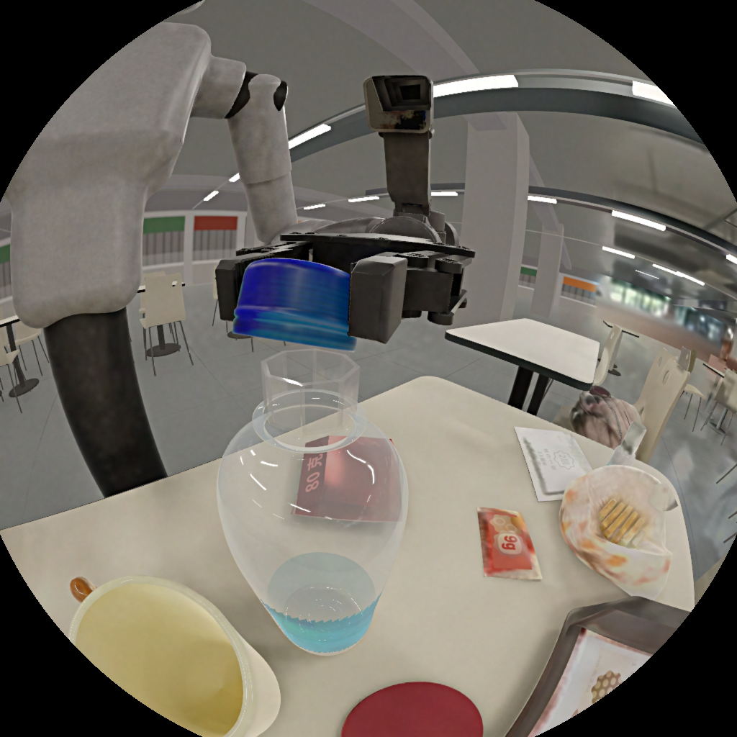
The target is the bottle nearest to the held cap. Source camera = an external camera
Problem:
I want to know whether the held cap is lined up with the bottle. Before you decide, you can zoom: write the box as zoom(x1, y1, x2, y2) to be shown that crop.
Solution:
zoom(200, 210, 410, 420)
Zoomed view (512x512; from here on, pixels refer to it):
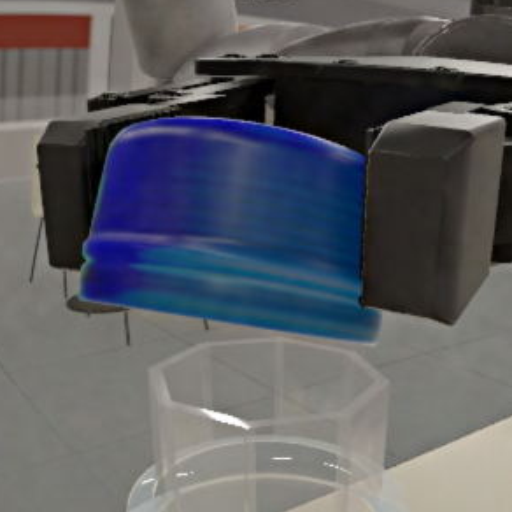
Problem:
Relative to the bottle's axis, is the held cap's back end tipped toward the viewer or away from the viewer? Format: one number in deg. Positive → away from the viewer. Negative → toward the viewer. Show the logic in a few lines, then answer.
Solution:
If it were straight, the held cap would be seen about 73° from end-on
It's seen about 90° from end-on
Its back end leans 90 - 73 = 17° away from the viewer, so its bottom points toward the viewer
Answer: 17
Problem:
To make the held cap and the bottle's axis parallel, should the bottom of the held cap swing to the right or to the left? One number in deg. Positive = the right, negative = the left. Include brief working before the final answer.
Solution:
Bottom at x=226, y=322
10 mm back along its center line: x=243, y=226
If it were straight, that would be at x=228, y=225
The difference has a component of 14.9 px to the right
At about 9.84 px/mm, that's 14.9 / 9.84 = 1.5 mm
Its back end leans asin(1.5 / 10) = 9° that way, so its bottom points to the left
Answer: 9
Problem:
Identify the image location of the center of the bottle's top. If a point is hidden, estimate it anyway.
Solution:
x=266, y=374
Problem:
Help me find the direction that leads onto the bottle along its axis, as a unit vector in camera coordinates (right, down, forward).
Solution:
[-0.09, 0.93, 0.37]
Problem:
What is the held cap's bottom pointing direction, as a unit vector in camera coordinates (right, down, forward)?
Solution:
[-0.16, 0.99, 0.05]
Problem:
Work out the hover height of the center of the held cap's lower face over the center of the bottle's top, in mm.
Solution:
5.9
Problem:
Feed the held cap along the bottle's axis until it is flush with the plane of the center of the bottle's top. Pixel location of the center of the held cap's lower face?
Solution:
x=227, y=375
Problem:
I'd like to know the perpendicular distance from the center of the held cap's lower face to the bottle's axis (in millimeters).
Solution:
4.2
